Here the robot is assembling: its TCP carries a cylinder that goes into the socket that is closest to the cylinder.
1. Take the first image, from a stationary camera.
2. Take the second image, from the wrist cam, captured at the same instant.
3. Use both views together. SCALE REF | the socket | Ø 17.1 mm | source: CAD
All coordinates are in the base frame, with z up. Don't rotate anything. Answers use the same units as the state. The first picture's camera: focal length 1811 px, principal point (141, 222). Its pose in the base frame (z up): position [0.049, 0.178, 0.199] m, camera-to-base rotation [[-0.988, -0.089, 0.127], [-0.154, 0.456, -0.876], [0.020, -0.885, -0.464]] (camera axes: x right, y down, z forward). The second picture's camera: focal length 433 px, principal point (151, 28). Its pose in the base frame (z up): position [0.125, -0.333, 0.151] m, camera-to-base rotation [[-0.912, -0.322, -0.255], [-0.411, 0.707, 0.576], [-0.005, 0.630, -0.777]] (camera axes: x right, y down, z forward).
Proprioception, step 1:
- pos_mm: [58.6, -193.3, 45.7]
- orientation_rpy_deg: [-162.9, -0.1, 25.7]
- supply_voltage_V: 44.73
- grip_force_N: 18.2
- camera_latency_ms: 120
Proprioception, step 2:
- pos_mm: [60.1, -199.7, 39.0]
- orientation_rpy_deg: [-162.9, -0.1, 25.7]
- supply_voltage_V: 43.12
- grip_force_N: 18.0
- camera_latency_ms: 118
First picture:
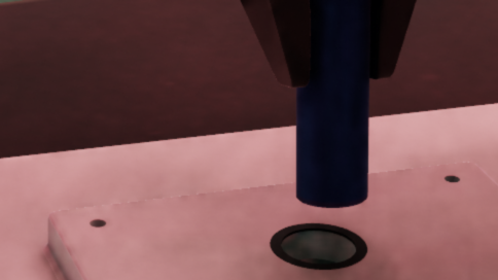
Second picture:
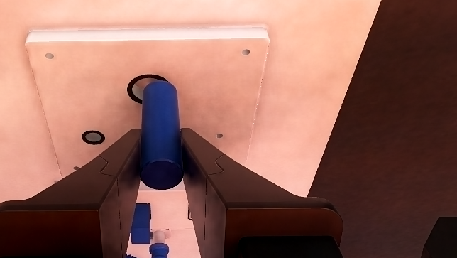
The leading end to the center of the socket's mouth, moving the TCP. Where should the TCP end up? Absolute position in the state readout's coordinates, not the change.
[62.1, -191.6, 30.5]
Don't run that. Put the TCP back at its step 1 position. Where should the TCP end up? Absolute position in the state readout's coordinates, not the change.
[58.6, -193.3, 45.7]
